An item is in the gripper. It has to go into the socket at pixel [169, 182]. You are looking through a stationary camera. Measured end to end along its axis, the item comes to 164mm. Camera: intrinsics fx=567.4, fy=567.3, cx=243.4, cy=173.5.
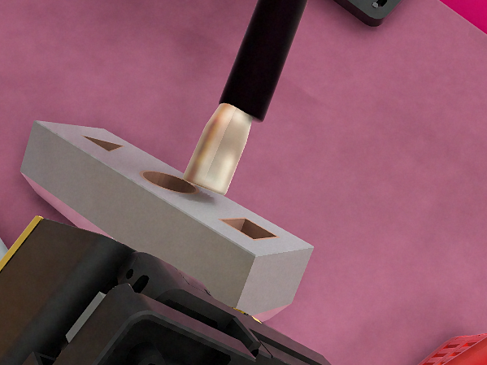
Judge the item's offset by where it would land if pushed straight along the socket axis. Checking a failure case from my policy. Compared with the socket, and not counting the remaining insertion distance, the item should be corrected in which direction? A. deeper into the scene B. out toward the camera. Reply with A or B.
A

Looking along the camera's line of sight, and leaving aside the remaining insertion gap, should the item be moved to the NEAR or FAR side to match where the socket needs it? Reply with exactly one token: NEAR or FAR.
FAR

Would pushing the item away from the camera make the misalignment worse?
No

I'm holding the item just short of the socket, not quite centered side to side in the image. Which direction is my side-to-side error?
Rightward.

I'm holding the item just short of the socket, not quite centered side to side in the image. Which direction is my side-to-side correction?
Leftward.

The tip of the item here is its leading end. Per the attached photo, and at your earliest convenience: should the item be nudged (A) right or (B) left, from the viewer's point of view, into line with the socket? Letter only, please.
B

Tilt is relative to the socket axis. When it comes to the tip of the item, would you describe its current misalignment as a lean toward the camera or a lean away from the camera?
Toward

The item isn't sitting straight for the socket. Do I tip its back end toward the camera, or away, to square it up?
Toward

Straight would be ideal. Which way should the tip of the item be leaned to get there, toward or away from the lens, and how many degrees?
Away from the lens, 14°

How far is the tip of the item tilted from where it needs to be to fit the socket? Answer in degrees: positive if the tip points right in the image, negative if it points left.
-2°

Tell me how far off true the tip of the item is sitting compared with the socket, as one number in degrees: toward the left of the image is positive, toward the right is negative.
2°
